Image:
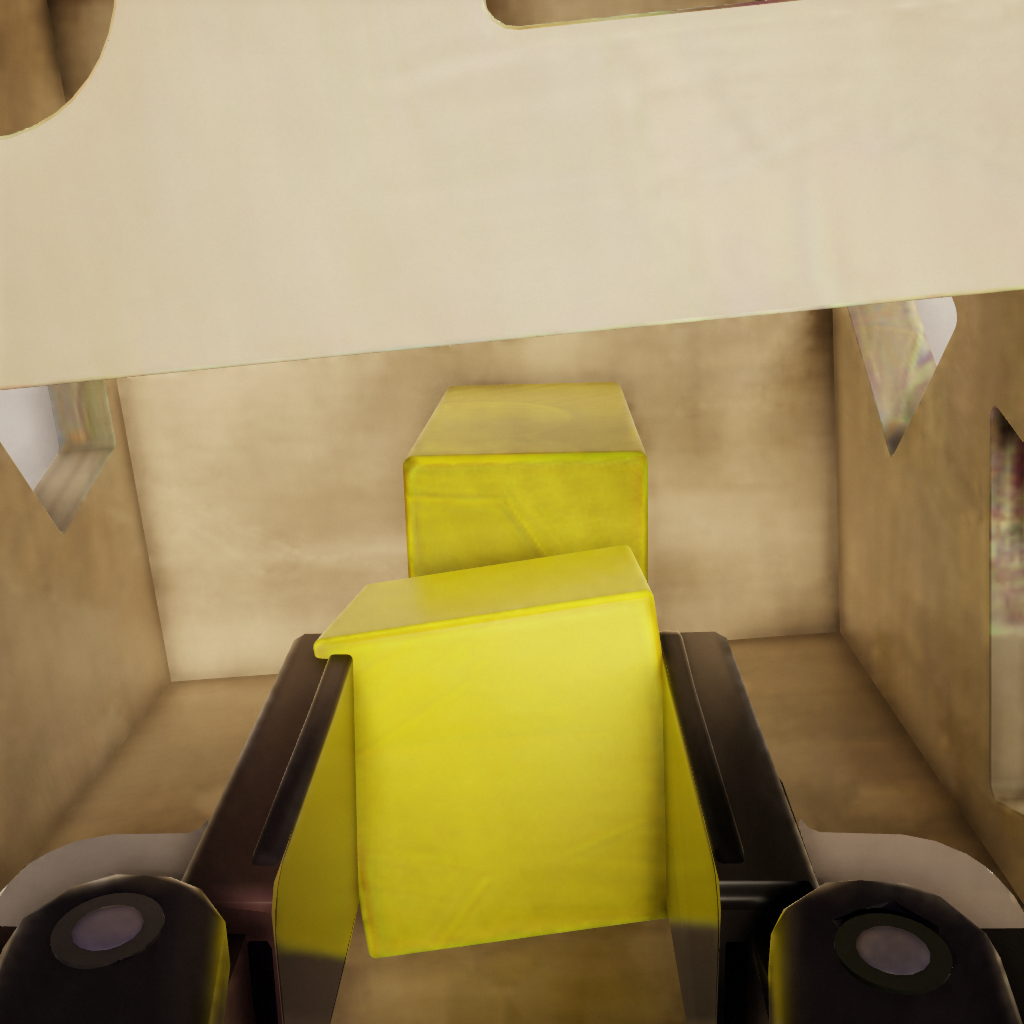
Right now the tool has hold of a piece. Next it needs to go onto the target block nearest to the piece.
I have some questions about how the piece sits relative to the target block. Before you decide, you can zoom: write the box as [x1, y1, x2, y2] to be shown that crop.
[200, 310, 780, 890]
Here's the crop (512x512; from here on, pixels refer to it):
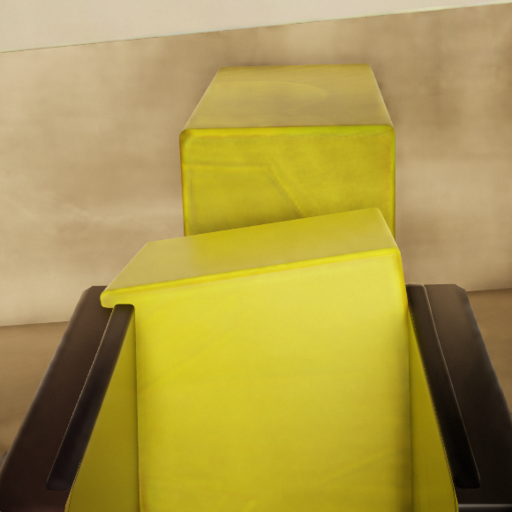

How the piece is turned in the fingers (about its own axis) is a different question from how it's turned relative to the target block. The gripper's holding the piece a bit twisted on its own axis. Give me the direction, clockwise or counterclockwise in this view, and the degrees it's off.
Counterclockwise, 9°

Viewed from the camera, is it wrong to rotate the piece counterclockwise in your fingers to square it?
Yes

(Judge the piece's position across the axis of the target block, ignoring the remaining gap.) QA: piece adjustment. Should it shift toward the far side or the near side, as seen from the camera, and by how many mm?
Near side, 9 mm

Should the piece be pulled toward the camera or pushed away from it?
pulled

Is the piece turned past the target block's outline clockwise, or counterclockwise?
counterclockwise

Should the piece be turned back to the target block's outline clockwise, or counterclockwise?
clockwise

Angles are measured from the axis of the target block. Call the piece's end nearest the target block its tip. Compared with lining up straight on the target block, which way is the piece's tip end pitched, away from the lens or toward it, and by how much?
Away from the lens, 8°

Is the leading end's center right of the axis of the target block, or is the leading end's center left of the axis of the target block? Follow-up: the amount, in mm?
0 mm

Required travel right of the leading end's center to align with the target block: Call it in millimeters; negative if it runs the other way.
0
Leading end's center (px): (279, 337)
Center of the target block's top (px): (288, 231)
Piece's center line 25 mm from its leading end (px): (272, 405)
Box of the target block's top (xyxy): [176, 125, 396, 331]
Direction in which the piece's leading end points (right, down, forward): [0.03, -0.12, 0.99]
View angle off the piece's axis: 16°
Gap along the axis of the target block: 15 mm
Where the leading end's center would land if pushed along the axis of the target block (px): (282, 293)
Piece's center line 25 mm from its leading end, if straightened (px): (272, 439)
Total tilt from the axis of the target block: 8°
